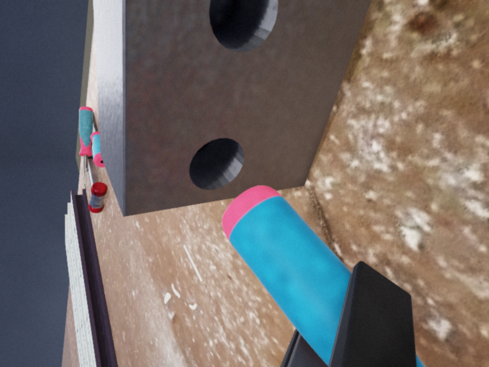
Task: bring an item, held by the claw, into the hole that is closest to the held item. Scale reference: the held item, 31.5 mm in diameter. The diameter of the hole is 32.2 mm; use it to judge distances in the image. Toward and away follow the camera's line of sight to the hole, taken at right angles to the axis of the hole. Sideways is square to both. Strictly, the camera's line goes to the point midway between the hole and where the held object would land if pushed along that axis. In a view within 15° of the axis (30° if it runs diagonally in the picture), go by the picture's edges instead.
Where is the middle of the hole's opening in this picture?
(217, 165)

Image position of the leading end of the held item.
(244, 204)

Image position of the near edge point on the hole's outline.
(202, 146)

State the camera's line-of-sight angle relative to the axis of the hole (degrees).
42 degrees

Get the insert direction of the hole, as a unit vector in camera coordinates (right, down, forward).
[-0.48, -0.56, 0.68]

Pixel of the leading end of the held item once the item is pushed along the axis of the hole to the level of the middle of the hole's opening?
(215, 168)

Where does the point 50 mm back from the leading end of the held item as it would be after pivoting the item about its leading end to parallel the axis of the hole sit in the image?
(310, 287)

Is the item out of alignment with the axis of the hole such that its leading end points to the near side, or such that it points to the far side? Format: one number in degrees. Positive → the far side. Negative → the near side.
-15

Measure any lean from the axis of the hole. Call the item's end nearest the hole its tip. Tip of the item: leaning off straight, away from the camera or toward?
Toward

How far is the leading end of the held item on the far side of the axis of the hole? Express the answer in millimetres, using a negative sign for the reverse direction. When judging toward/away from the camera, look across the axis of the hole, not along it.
0.8

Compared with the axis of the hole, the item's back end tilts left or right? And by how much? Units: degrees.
right, 1 degree

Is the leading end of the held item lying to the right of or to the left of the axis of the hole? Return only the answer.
left

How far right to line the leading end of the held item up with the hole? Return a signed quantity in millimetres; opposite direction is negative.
2.2

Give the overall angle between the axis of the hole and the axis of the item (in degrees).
15 degrees
